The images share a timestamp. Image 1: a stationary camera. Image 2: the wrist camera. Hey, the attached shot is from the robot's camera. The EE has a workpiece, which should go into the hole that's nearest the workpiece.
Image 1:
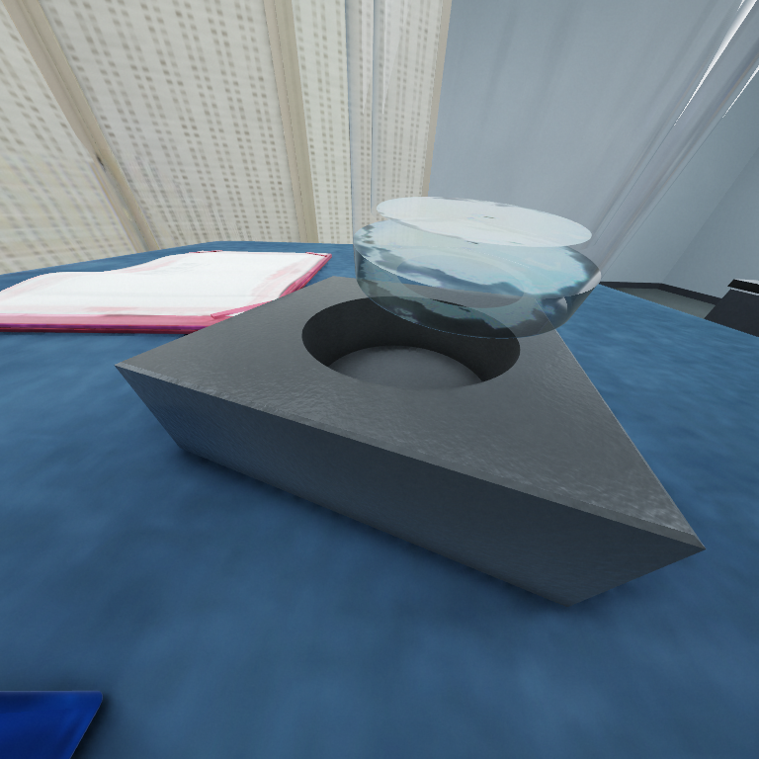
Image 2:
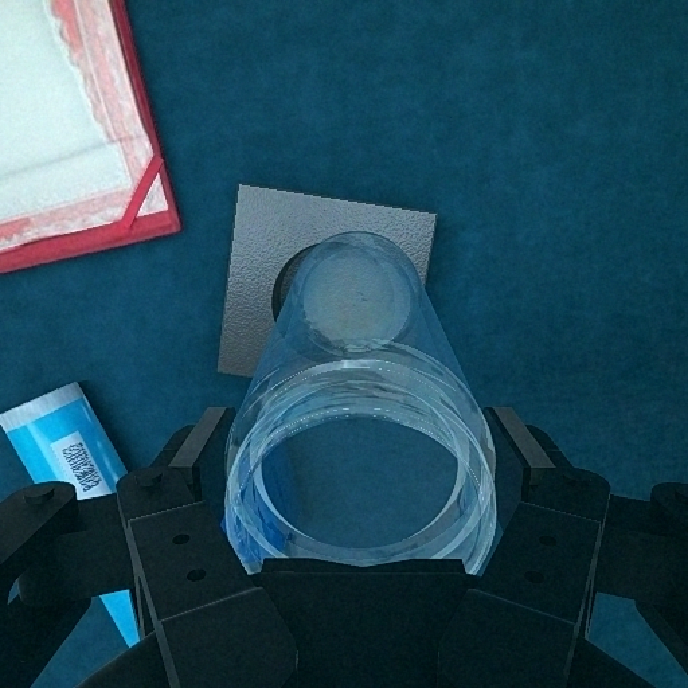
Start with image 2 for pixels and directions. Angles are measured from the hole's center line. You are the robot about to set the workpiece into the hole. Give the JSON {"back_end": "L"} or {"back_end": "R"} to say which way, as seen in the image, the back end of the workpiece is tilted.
{"back_end": "R"}

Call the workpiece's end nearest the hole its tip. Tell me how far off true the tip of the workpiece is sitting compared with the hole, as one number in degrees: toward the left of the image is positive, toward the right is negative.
4°

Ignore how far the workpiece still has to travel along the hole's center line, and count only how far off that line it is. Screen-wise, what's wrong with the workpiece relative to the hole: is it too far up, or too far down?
It's too far up on the screen.

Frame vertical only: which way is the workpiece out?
Toward the top

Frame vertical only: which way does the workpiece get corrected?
Toward the bottom

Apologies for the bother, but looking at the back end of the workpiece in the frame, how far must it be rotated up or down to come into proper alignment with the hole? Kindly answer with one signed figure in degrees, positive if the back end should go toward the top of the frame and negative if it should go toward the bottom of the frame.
+10°

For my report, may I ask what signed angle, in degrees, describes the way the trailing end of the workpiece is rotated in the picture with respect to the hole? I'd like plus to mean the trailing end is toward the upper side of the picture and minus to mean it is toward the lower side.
-10°

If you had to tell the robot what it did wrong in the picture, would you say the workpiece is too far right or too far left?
I'd say it's too far right.
